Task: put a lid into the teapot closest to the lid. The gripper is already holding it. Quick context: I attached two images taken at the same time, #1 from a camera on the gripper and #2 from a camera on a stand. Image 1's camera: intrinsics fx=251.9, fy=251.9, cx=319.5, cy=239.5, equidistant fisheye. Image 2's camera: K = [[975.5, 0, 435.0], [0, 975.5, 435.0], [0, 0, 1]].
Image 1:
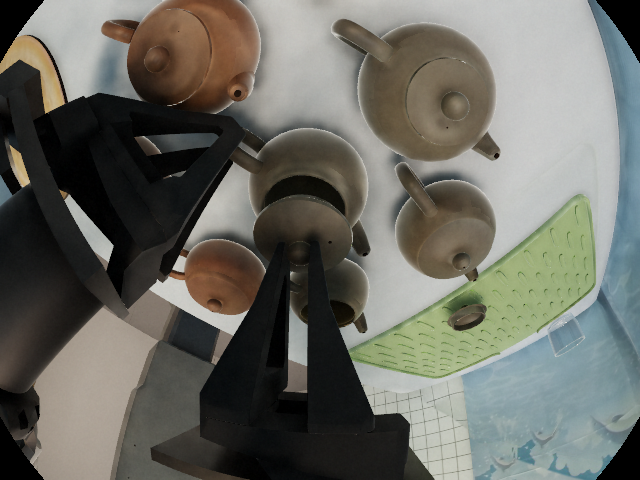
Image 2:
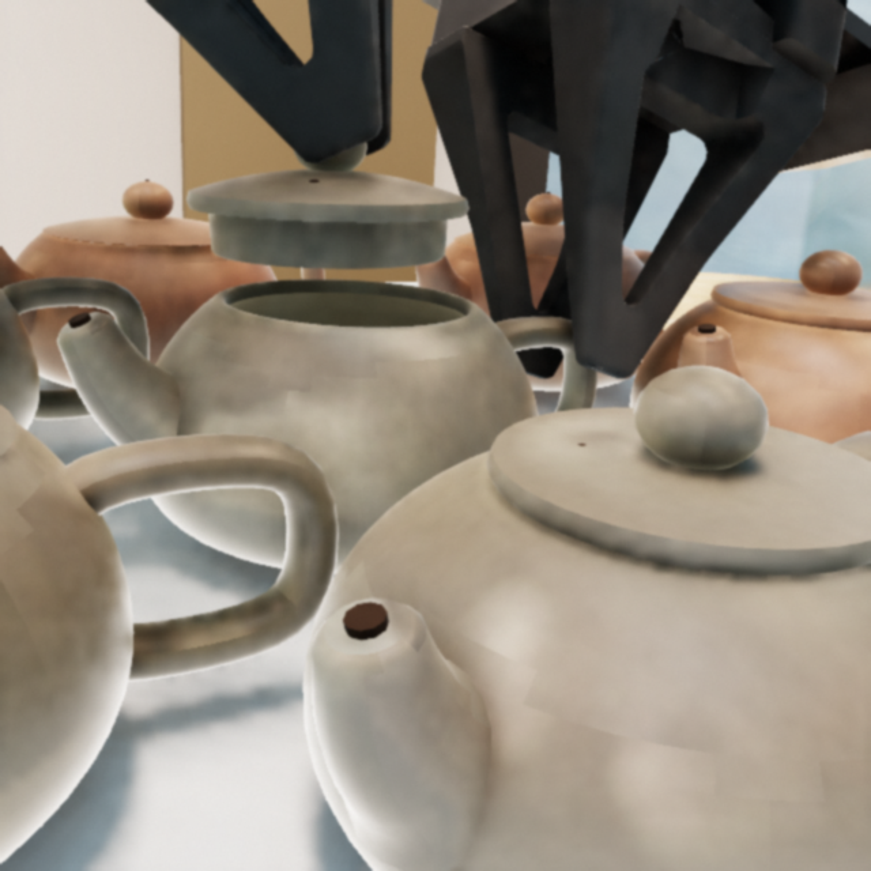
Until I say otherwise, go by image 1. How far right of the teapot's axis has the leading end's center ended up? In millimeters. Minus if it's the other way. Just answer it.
1

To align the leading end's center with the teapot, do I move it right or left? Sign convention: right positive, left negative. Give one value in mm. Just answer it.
-1
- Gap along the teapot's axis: 9 mm
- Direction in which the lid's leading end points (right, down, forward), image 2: [-0.03, 0.95, 0.30]
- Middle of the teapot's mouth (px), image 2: [349, 302]
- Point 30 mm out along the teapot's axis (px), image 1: [298, 249]
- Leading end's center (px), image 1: [303, 227]
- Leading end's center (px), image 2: [329, 253]

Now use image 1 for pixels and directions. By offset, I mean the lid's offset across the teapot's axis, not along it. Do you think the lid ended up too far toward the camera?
No
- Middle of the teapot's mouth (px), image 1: [304, 212]

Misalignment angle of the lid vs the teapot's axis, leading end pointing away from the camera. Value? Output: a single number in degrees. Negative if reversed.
-1
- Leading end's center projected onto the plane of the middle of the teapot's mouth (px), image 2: [328, 300]
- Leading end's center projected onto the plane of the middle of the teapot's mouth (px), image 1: [305, 217]

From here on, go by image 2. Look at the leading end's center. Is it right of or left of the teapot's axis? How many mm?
Left, 4 mm

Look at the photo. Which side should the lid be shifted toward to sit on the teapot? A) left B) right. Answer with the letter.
B
